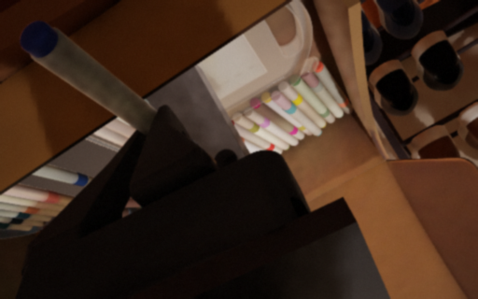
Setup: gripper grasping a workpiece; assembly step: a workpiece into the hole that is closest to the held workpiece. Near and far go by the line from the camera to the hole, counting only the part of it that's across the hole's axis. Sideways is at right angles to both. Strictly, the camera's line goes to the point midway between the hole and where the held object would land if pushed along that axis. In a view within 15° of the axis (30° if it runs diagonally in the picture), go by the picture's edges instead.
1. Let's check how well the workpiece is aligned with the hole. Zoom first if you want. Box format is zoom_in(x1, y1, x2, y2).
zoom_in(170, 120, 270, 220)
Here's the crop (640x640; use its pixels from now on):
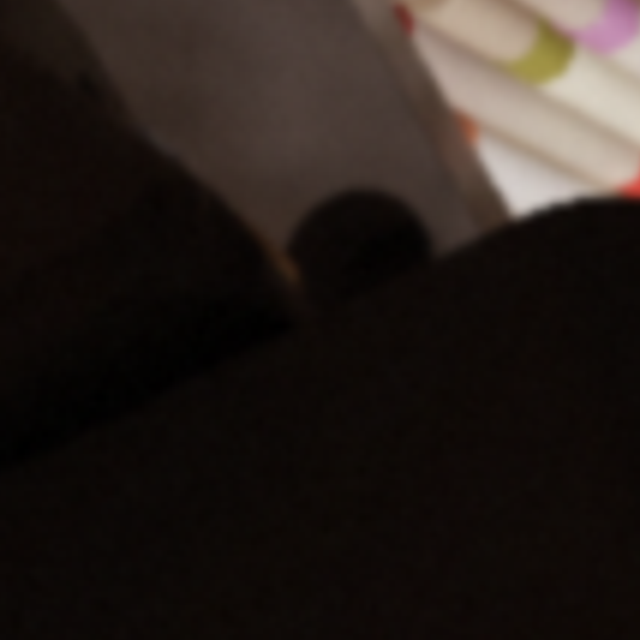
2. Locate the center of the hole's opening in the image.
[355, 267]
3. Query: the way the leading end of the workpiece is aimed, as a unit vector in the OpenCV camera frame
[0.29, 0.31, 0.91]
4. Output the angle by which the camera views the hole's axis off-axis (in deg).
27
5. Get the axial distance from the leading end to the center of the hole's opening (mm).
20.1
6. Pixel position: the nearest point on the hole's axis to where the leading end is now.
[264, 214]
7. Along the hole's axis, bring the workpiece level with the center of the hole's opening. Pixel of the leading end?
[344, 347]
